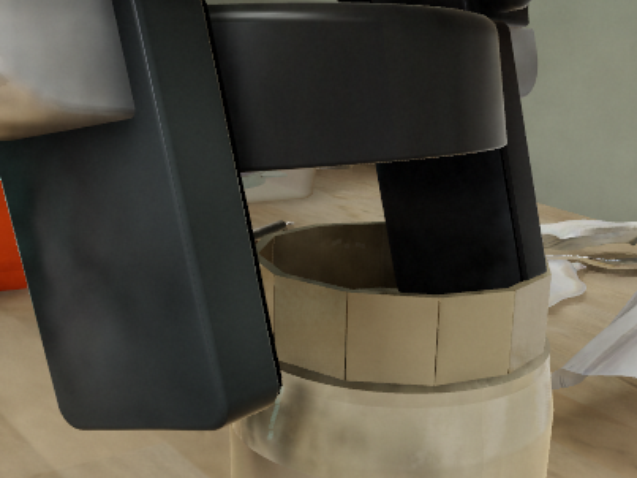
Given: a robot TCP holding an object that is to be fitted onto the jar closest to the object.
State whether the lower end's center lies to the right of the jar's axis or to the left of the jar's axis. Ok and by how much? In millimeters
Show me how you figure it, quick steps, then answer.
Lower end at (299, 161), jar at (406, 254)
Gap along the axis ≈ 15.6 mm
Pushed straight on, it lands at (298, 289)
Its miss has a component of 106.3 px to the left
Scale that way ≈ 7.76 px/mm
Offset = 106.3 / 7.76 = 13.7 mm
So: 13.7 mm left

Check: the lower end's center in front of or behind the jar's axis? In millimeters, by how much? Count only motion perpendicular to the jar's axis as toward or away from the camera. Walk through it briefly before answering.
Lower end at (299, 161), jar at (406, 254)
Gap along the axis ≈ 15.6 mm
Pushed straight on, it lands at (298, 289)
Its miss has a component of 38.4 px toward the viewer
Scale that way ≈ 1.99 px/mm
Offset = 38.4 / 1.99 = 19.3 mm
So: 19.3 mm in front

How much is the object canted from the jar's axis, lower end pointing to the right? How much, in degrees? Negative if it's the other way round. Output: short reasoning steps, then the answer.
Lower end at (299, 161)
10 mm back along its center line: (287, 73)
If it were straight, that would be at (300, 73)
The difference has a component of 14.0 px to the left
At about 9.28 px/mm, that's 14.0 / 9.28 = 1.5 mm
Its rear end leans asin(1.5 / 10) = 9° that way, so its lower end points to the right
So: 9

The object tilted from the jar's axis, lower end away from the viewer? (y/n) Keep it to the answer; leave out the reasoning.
no
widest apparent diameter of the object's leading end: 447 px
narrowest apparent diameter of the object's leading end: 16 px
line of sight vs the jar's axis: 76°
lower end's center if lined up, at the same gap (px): (411, 147)
